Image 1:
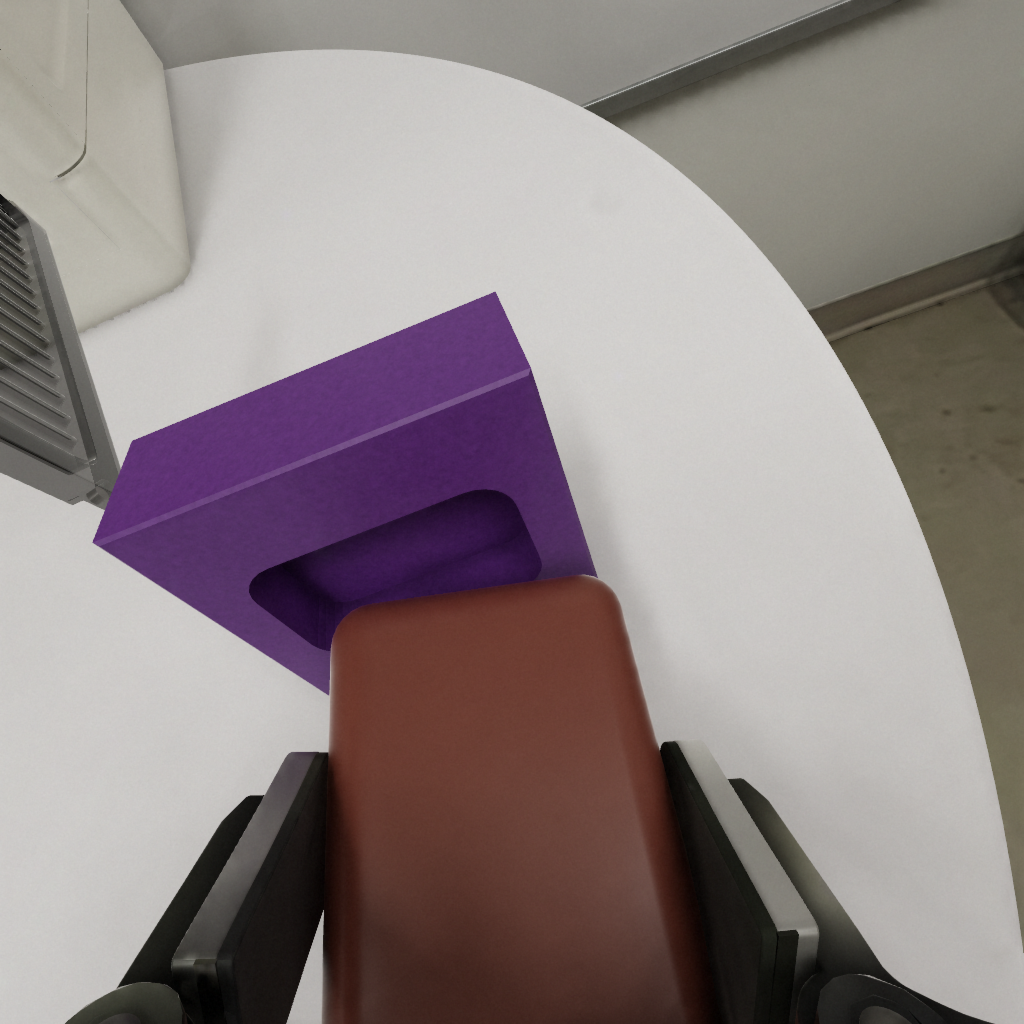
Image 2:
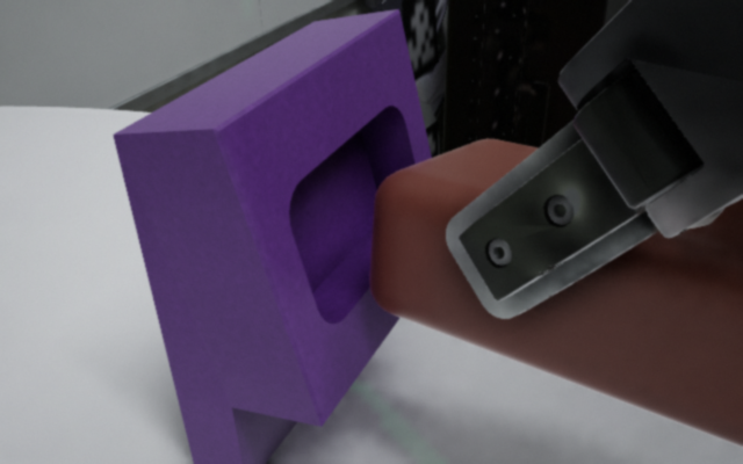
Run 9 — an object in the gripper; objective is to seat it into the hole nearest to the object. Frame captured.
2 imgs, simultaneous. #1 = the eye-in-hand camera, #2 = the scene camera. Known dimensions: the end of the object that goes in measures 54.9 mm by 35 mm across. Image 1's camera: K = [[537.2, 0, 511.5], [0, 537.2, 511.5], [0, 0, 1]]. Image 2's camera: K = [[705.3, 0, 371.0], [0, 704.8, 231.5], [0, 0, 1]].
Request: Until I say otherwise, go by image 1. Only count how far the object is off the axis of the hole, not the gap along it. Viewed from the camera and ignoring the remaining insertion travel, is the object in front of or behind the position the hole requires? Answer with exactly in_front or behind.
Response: behind
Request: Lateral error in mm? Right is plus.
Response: 14 mm
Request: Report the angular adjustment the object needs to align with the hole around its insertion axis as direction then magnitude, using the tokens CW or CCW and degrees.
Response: CCW 14
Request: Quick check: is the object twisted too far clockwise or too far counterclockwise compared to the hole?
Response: clockwise
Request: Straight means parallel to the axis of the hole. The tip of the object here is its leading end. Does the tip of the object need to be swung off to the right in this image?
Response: No.
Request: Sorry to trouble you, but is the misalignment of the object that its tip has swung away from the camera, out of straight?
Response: No
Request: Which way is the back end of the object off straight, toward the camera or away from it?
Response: Away from the camera, by 12°.
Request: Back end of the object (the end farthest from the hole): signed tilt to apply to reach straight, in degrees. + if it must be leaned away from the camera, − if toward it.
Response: -12°
